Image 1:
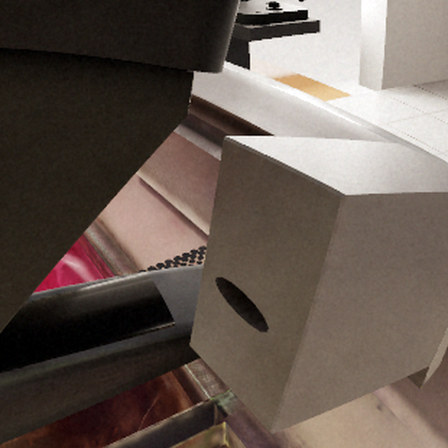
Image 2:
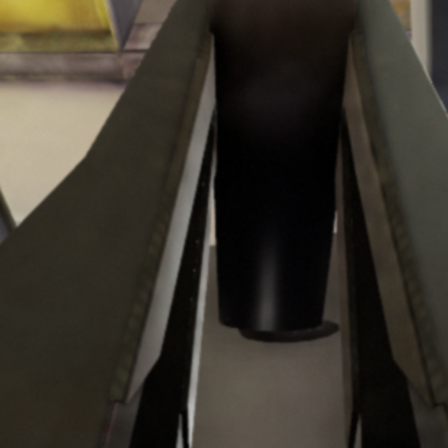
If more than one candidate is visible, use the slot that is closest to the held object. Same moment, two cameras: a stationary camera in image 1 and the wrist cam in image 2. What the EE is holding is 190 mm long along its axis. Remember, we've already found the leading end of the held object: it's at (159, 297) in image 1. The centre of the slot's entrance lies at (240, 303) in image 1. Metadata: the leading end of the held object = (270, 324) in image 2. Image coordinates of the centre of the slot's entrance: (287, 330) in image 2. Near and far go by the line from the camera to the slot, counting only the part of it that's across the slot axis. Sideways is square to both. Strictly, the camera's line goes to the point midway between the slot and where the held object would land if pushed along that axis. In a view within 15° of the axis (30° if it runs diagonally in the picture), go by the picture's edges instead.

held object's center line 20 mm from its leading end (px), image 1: (51, 325)
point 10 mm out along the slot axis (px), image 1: (200, 311)
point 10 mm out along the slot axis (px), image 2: (279, 314)
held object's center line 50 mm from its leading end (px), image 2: (278, 121)
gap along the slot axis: 20.1 mm
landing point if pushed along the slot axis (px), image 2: (287, 355)
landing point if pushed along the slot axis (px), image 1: (246, 281)
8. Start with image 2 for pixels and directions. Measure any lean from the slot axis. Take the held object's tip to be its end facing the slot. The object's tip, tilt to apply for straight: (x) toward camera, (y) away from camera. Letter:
y
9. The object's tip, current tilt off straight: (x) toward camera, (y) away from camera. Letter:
x
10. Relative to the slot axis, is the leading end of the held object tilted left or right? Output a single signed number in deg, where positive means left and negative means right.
14
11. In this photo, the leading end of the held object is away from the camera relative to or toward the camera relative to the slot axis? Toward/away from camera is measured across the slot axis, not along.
toward
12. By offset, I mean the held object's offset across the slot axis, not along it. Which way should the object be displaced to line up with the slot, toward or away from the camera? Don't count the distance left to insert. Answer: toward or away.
away
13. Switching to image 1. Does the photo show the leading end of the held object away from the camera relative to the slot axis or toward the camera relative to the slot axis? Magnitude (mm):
toward, 3.5 mm
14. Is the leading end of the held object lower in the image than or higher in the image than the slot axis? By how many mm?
higher, 4.2 mm
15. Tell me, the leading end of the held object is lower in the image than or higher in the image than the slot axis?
higher
